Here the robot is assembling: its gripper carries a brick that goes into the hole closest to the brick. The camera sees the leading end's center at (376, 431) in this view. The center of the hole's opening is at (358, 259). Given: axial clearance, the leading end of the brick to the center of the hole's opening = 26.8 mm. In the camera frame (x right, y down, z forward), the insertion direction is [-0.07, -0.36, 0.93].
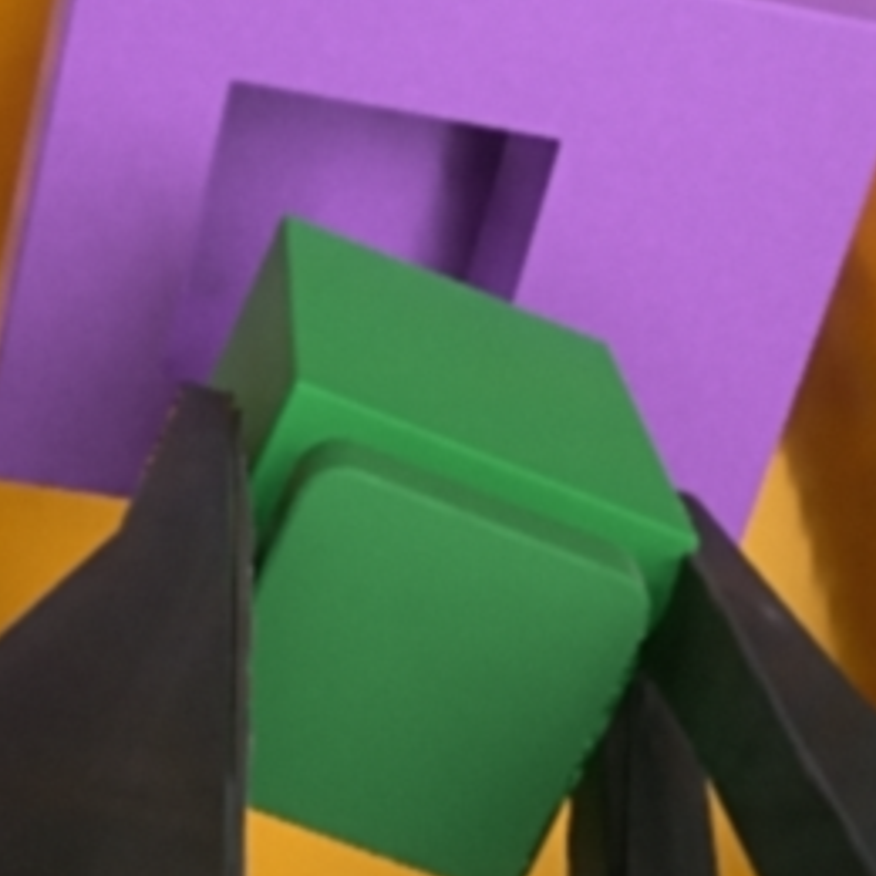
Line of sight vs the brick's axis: 24°
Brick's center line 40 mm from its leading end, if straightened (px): (437, 736)
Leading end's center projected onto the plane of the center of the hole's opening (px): (347, 287)

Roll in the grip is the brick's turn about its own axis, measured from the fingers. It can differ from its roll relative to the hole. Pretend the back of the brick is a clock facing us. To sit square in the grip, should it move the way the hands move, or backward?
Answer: It should move backward, 9°.

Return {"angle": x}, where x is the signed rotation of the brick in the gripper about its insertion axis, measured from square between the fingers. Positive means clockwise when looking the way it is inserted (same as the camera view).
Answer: {"angle": 9}

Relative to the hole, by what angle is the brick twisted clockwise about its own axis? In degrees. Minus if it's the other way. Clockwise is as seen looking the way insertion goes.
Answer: 11

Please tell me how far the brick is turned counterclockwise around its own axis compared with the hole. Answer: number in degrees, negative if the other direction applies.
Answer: -11

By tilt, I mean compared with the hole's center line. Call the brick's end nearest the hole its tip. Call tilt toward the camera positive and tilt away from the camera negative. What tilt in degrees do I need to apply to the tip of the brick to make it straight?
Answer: +9°

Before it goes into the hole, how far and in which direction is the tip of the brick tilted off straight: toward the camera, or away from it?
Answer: 9° away from the camera

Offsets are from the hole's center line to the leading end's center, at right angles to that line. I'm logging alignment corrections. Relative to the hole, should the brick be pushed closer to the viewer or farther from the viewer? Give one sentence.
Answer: It should be pushed closer to the viewer.

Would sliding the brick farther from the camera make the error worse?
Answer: Yes

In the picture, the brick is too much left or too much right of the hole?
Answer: Too much left
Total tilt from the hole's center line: 9°
